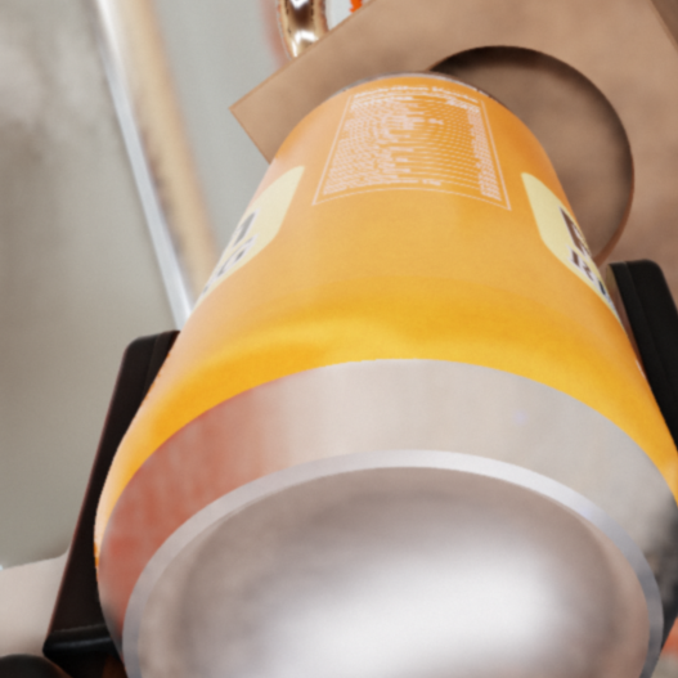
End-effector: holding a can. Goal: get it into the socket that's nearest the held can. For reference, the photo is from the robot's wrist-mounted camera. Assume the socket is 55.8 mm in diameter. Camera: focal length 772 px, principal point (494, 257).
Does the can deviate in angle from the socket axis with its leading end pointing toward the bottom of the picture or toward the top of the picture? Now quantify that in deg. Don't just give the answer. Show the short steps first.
Leading end at (415, 200)
50 mm back along its center line: (411, 329)
If it were straight, that would be at (339, 278)
The difference has a component of 51.9 px toward the bottom of the picture
At about 6.56 px/mm, that's 51.9 / 6.56 = 7.9 mm
Its back end leans asin(7.9 / 50) = 9° that way, so its leading end points toward the top of the picture
=> Up, 9°
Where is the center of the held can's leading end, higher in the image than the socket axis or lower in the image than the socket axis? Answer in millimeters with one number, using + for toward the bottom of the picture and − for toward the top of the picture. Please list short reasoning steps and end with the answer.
Leading end at (415, 200), socket at (500, 182)
Gap along the axis ≈ 9.4 mm
Pushed straight in, it lands at (425, 190)
Its miss has a component of 9.7 px toward the bottom of the picture
Scale that way ≈ 4.62 px/mm
Offset = 9.7 / 4.62 = 2.1 mm
=> 2.1
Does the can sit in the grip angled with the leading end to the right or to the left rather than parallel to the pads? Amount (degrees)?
Right, 1°
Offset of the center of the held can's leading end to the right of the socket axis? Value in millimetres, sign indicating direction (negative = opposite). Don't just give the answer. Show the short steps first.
Leading end at (415, 200), socket at (500, 182)
Gap along the axis ≈ 9.4 mm
Pushed straight in, it lands at (425, 190)
Its miss has a component of 75.3 px to the left
Scale that way ≈ 4.65 px/mm
Offset = 75.3 / 4.65 = 16.2 mm
=> -16.2
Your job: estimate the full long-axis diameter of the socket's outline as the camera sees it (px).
265 px
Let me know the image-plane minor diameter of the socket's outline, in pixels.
257 px
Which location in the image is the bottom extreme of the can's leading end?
(419, 313)
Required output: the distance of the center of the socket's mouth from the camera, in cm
16.4 cm
